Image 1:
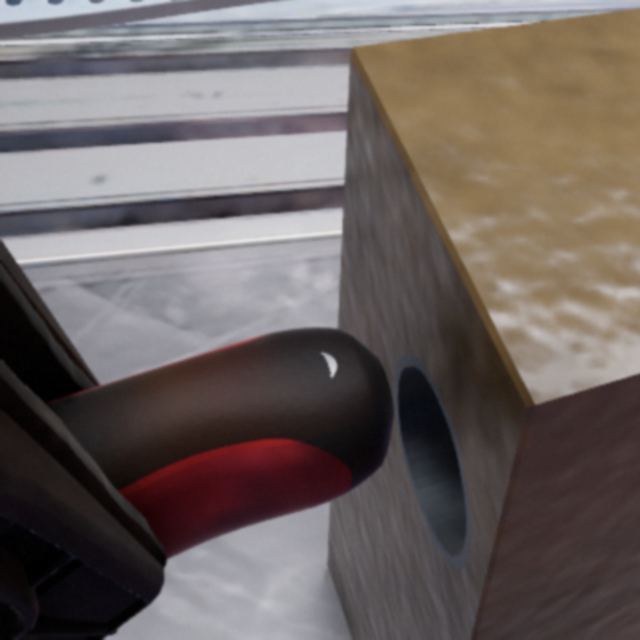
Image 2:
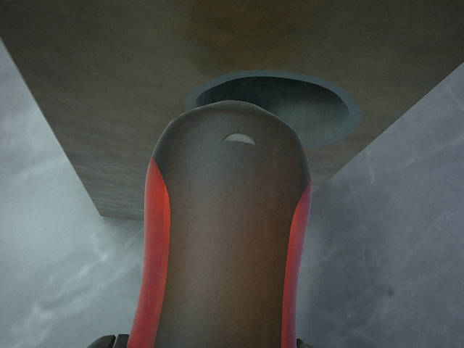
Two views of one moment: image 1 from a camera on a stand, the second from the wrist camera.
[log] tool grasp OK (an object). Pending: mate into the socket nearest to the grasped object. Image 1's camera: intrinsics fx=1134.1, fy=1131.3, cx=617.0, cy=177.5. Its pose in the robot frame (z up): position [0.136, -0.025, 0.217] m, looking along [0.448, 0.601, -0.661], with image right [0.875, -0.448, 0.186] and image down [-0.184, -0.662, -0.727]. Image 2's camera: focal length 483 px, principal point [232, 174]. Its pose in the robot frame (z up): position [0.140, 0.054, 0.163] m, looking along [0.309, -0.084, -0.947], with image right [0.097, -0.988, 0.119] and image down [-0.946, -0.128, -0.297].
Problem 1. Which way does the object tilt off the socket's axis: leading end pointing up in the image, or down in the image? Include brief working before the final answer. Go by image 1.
Leading end at [384, 387]
20 mm back along its center line: [207, 447]
If it were straight, that would be at [205, 436]
The difference has a component of 10.8 px down in the image
At about 9.29 px/mm, that's 10.8 / 9.29 = 1.2 mm
Its rear end leans asin(1.2 / 20) = 3° that way, so its leading end points up in the image
Final answer: up
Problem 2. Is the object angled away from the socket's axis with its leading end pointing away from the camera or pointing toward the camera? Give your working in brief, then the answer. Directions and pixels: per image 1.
If it were straight, the object would be seen about 77° from end-on
It's seen about 82° from end-on
Its rear end leans 82 - 77 = 5° away from the camera, so its leading end points toward the camera
Final answer: toward
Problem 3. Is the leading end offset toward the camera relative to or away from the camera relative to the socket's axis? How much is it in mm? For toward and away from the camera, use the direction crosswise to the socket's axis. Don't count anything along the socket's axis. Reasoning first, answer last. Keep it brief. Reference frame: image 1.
Image 1: leading end at [384, 387], socket at [430, 459]
Image 2: leading end at [236, 112], socket at [271, 116]
Let g be the gap along the axis, d the offset away from image 1's camera, and s the offset downward in image 1
s ≈ -9.5 mm
In image 1 it looks 2.9 mm out along the axis: 0.97 g + 0.25 d + 0.01 s = 2.9
In image 2 it looks -4.5 mm across the axis (right is positive): -0.67 d + 0.75 s = -4.5
Solving: g = 4.1 mm, d = -3.9 mm
Final answer: toward, 3.9 mm
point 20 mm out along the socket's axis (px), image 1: [259, 512]
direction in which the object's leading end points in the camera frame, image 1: [0.89, -0.26, 0.38]
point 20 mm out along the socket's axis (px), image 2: [261, 252]
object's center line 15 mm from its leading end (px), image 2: [224, 230]
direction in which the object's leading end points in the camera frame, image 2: [0.10, -0.97, 0.21]
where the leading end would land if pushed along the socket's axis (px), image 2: [239, 83]
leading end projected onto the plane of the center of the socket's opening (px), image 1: [418, 378]
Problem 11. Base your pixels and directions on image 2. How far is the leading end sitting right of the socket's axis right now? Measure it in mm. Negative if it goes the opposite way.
-4.8
